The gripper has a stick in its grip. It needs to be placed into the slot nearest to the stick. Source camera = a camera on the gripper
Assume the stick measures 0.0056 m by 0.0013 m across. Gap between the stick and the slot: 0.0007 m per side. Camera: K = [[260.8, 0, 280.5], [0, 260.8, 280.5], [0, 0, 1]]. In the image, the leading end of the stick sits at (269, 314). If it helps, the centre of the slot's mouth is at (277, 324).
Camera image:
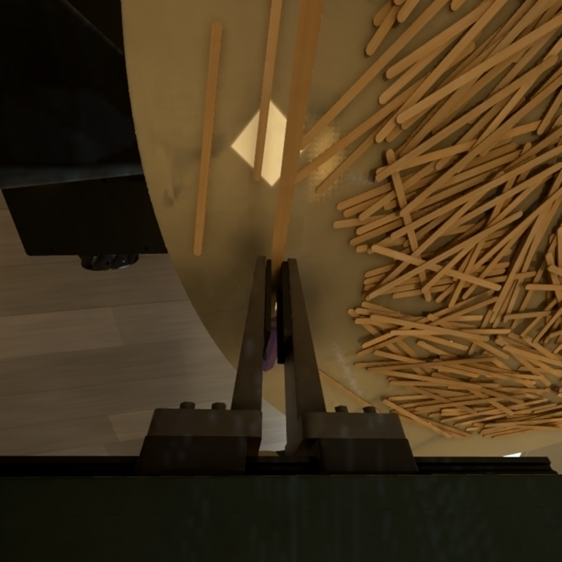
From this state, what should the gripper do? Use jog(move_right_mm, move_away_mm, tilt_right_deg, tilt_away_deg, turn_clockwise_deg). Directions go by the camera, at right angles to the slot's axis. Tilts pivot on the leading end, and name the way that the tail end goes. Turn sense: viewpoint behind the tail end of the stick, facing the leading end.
jog(6.1, 2.9, 4, 1, -15)
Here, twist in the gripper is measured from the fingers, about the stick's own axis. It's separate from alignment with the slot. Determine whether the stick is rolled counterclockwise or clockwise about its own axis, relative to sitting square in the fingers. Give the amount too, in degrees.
Can't tell exactly from this view: somewhere between 32° clockwise and 1° clockwise. I'd look again from closer, or from another side.
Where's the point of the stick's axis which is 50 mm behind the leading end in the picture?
(278, 244)
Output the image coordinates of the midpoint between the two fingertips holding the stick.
(274, 276)
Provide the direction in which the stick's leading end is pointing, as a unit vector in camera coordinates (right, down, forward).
[-0.12, 0.70, 0.70]
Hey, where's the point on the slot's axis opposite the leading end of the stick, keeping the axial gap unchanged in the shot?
(280, 313)
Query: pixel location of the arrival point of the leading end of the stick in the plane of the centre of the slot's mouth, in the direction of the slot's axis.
(266, 325)
